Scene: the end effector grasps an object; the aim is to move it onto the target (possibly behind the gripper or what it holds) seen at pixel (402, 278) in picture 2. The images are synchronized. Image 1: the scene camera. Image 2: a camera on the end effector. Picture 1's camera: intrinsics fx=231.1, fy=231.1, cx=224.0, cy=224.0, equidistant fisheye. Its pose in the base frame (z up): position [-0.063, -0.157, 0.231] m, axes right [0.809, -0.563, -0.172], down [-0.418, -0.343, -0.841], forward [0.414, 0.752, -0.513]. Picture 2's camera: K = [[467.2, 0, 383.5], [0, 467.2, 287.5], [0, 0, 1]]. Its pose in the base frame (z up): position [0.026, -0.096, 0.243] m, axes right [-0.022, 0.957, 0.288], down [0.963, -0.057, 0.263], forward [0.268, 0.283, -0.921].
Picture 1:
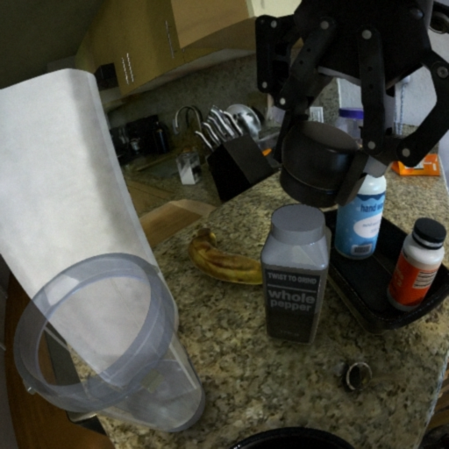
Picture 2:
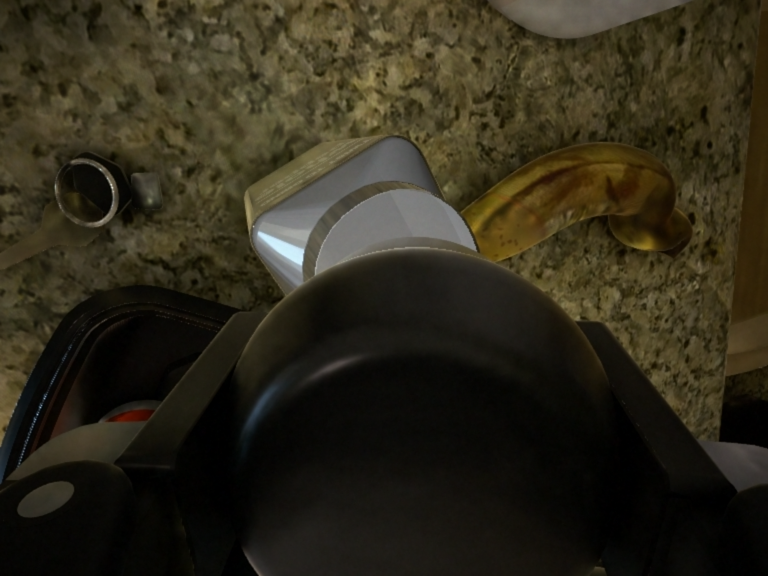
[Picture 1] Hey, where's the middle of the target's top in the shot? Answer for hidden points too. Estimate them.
[297, 216]
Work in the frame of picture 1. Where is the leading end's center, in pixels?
[310, 186]
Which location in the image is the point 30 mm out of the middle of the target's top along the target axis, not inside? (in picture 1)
[296, 178]
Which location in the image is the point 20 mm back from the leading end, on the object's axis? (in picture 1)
[318, 163]
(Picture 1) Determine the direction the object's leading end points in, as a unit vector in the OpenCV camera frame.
[-0.04, 0.67, 0.74]
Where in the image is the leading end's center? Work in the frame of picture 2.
[414, 355]
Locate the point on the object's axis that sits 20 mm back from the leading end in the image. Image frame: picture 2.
[414, 408]
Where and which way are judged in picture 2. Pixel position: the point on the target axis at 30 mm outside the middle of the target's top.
[456, 319]
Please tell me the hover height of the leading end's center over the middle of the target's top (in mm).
22.5
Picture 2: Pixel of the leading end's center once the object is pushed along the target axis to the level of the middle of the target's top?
[381, 318]
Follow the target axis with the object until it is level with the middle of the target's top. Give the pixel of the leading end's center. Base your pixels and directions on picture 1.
[310, 213]
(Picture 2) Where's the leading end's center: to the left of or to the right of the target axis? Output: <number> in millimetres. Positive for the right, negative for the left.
-5.1
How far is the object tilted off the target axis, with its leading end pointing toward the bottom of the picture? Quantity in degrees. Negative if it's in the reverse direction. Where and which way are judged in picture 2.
0
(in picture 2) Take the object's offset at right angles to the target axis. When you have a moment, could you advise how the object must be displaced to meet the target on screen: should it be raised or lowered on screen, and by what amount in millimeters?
Raised, 9.4 mm
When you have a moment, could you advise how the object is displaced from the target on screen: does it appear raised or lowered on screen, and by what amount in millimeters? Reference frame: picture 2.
Lowered, 9.4 mm
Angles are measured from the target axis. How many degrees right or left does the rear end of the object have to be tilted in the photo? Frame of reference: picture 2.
20° right.
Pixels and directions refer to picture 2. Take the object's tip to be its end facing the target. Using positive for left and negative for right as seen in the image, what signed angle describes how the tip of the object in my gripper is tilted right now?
-20°
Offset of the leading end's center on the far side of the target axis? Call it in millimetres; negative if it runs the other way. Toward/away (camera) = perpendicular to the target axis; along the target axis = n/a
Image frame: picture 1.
4.5
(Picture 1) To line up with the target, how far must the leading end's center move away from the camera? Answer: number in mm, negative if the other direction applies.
-4.5
